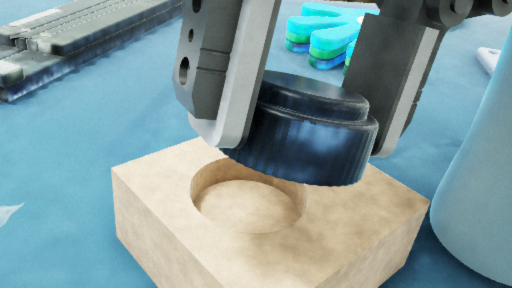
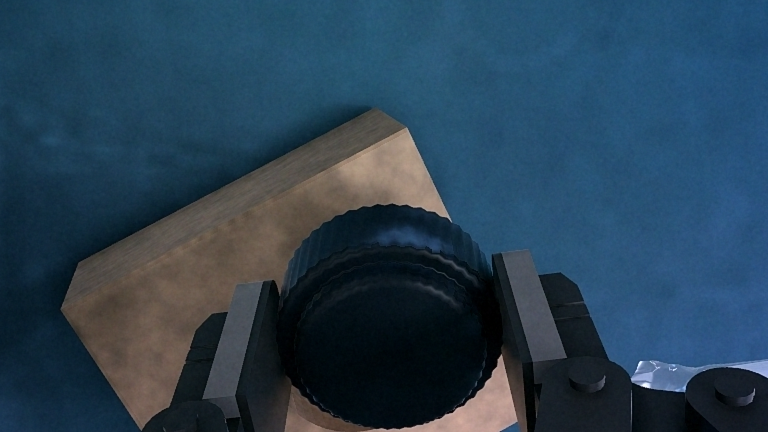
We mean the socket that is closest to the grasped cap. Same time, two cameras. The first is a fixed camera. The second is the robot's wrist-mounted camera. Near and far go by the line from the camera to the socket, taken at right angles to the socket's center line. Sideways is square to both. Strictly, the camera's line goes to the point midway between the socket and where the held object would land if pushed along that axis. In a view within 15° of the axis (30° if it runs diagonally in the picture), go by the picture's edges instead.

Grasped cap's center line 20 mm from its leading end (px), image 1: (306, 84)
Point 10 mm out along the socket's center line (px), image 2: (368, 367)
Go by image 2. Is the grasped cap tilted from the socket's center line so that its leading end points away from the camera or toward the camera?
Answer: Toward
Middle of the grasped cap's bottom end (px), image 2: (388, 296)
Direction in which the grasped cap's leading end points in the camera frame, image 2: [-0.01, -0.47, 0.88]
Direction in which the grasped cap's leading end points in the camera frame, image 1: [-0.23, 0.93, 0.27]
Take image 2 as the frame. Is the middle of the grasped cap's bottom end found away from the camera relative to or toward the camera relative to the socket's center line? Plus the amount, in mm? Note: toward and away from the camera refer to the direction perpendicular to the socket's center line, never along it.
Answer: Toward, 22.9 mm
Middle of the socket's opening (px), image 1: (249, 190)
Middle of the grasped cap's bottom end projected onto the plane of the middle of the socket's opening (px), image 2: (357, 248)
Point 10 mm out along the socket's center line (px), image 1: (252, 167)
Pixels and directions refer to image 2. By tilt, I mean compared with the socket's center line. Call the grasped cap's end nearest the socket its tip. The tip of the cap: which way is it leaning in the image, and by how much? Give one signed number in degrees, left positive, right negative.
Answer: -16.5°
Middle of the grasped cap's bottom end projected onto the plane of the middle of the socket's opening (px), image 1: (272, 241)
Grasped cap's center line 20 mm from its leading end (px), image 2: (389, 359)
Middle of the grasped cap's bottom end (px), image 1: (287, 155)
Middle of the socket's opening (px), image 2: (360, 350)
